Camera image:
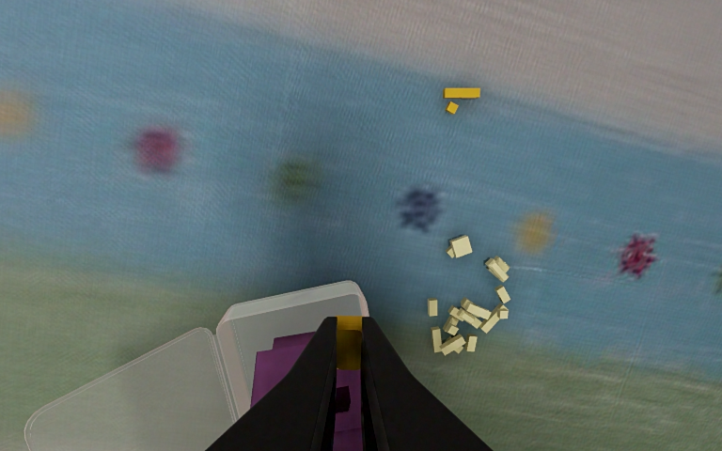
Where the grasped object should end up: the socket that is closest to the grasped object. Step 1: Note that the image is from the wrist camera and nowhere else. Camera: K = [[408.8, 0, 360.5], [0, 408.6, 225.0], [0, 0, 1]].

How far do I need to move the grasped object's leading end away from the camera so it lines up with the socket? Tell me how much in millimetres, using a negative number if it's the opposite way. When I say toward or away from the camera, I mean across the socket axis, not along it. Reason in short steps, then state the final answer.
Leading end at [348, 365], socket at [330, 401]
Gap along the axis ≈ 18.6 mm
Pushed straight in, it lands at [354, 407]
Its miss has a component of 11.3 px nearer to the camera
Scale that way ≈ 2.78 px/mm
Offset = 11.3 / 2.78 = 4.1 mm
Final answer: 4.1
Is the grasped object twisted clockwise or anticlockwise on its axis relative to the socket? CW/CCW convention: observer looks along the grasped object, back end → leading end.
clockwise
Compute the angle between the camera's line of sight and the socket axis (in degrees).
38
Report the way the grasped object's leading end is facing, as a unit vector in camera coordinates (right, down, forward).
[-0.03, 0.88, 0.48]
